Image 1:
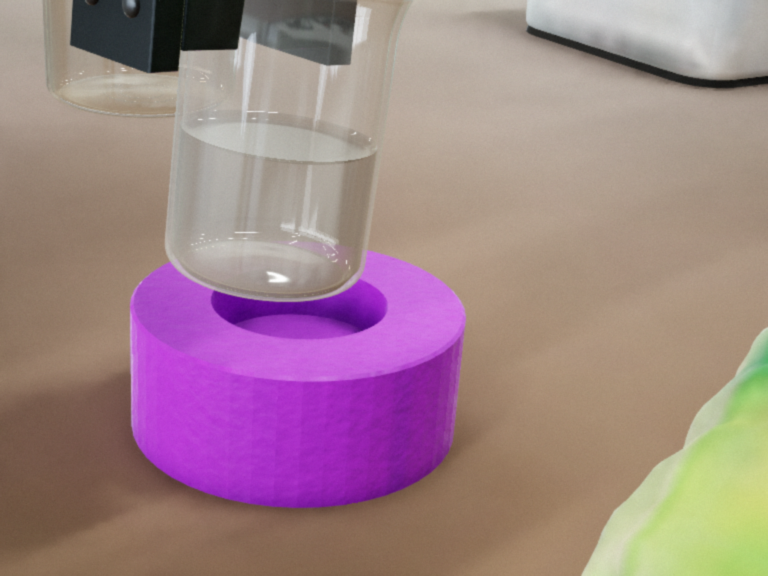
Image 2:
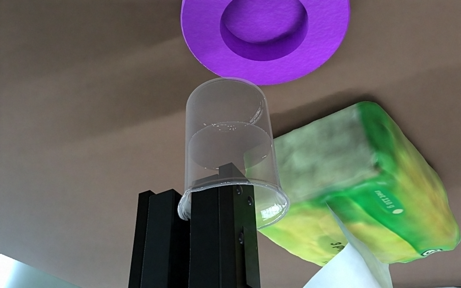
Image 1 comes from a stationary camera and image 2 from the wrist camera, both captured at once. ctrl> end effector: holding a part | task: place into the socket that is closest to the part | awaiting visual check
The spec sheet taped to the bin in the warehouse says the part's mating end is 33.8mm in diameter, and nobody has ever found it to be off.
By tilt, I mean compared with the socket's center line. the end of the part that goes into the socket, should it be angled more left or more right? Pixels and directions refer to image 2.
right
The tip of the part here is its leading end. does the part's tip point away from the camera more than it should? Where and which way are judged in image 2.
yes
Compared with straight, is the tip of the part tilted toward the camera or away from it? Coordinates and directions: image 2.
The tip is tilted 1.7° away from the camera.
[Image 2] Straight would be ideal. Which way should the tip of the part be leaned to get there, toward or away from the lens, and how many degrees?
Toward the lens, 1.7°
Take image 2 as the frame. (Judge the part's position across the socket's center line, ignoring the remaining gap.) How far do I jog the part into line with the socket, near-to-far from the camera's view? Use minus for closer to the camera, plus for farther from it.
-24.5 mm
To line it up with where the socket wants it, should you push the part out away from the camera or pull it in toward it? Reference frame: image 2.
Pull in
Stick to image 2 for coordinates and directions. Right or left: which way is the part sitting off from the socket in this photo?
left
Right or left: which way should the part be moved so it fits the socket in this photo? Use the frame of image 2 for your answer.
right
